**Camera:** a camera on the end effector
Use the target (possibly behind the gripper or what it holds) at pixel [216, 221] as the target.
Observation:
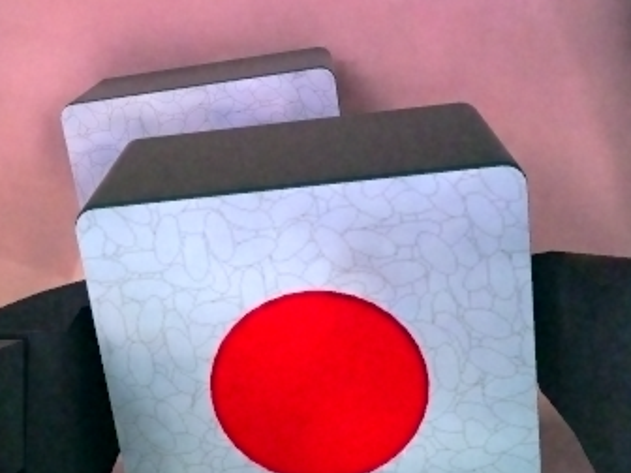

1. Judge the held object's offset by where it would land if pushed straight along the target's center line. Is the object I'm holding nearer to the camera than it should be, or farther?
It's nearer than it should be.

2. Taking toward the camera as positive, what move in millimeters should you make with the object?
-3 mm

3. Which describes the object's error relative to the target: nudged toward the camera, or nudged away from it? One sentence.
It's nudged toward the camera.

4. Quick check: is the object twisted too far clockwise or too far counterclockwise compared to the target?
clockwise

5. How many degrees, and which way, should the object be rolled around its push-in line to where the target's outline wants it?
1.6° counterclockwise.

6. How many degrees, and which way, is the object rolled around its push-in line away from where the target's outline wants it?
1.6° clockwise.

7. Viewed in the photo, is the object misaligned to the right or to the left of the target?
Right

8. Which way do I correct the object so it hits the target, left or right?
left

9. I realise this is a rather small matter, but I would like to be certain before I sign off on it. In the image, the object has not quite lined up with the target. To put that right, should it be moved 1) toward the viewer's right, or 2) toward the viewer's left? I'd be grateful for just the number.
2

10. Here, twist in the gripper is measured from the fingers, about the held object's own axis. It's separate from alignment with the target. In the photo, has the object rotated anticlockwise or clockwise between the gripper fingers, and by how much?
It has rotated 2.3° anticlockwise between the fingers.

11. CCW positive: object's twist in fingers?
+2.3°

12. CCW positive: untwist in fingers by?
-2.3°

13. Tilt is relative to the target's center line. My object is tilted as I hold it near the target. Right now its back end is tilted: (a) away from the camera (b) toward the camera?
a

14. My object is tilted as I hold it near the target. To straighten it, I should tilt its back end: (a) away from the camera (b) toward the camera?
b
